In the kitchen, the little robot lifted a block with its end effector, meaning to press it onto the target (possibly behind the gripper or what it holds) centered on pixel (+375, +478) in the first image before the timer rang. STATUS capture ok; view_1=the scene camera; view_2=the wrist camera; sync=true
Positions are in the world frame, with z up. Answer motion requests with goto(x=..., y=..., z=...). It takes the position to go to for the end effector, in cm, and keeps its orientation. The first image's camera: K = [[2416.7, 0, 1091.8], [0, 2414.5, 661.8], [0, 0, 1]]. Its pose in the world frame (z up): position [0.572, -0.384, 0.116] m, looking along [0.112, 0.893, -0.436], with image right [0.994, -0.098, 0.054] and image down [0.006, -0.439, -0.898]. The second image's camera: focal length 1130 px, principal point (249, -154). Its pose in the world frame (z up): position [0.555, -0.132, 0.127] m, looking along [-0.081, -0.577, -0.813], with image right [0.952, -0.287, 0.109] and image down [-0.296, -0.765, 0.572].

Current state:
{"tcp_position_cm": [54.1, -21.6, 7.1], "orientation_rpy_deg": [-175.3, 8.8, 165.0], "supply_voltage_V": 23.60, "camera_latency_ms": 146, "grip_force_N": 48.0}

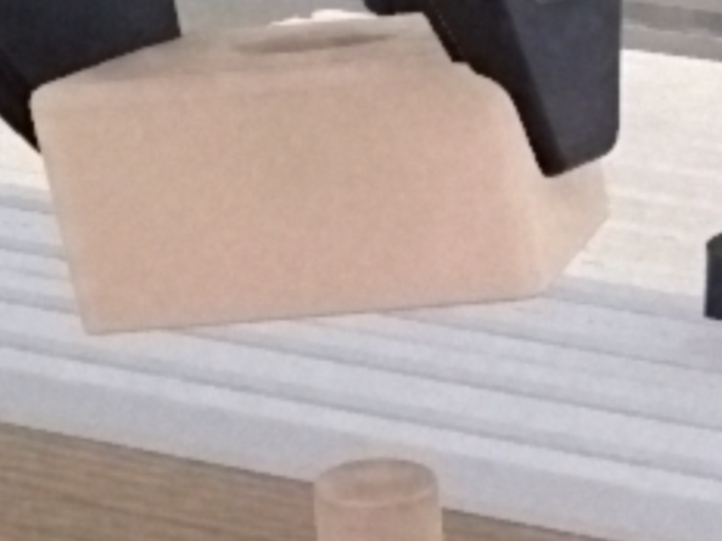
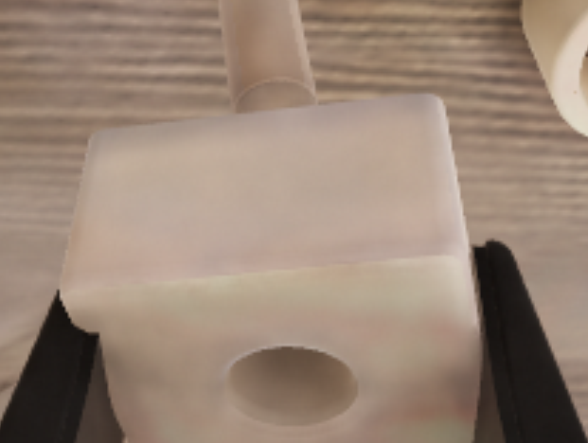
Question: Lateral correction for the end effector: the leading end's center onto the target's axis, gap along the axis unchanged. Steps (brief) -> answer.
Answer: Now at [54.1, -21.6, 7.1]
Move by [0.0, -0.2, 0.0]
x: 54.1 + 0.0 = 54.1
y: -21.6 - 0.2 = -21.8
z: 7.1 + 0.0 = 7.1
Answer: goto(x=54.1, y=-21.8, z=7.1)
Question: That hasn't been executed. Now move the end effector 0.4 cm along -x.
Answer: goto(x=53.7, y=-21.6, z=7.1)
